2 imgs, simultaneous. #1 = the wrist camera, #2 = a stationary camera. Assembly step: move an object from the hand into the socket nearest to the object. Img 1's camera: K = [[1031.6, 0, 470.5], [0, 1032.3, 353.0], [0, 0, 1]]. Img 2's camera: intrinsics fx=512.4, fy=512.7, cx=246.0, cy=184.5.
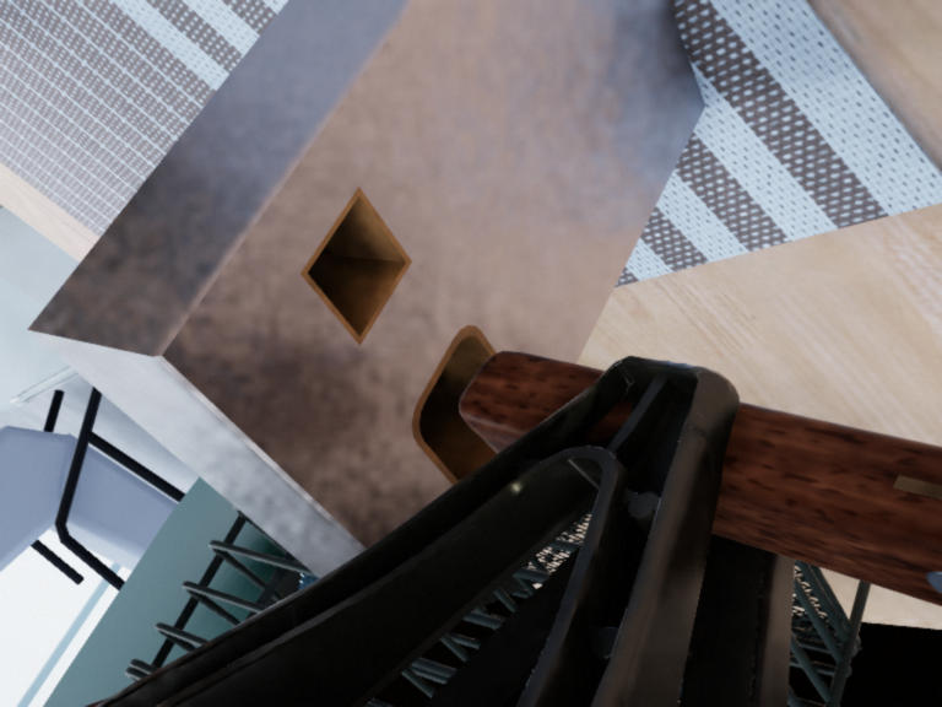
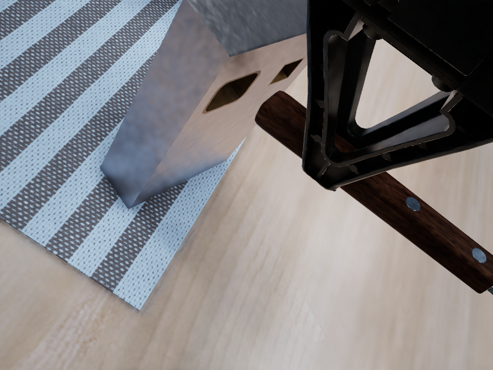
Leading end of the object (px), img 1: (500,407)
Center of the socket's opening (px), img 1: (472,415)
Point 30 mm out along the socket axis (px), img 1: (664,455)
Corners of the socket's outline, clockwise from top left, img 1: (469,324), (526,406), (476,502), (411,425)
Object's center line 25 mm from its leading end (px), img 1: (644,447)
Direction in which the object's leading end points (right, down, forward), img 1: [-0.61, -0.13, 0.78]
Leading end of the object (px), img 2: (265,104)
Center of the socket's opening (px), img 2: (231,92)
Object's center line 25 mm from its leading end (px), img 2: (319,145)
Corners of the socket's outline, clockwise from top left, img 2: (222,84), (261,70), (240,98), (202,113)
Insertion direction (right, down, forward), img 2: [-0.59, -0.80, 0.14]
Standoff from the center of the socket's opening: 10.1 mm
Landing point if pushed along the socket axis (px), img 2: (249,83)
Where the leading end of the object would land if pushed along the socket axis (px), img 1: (440,395)
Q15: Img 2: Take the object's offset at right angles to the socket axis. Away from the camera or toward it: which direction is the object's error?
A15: Away from the camera.
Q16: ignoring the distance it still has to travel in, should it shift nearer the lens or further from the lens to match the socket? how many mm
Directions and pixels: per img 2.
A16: nearer the lens, 4.5 mm
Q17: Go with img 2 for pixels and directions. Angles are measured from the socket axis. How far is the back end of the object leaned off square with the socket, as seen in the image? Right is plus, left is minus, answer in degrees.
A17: 15°
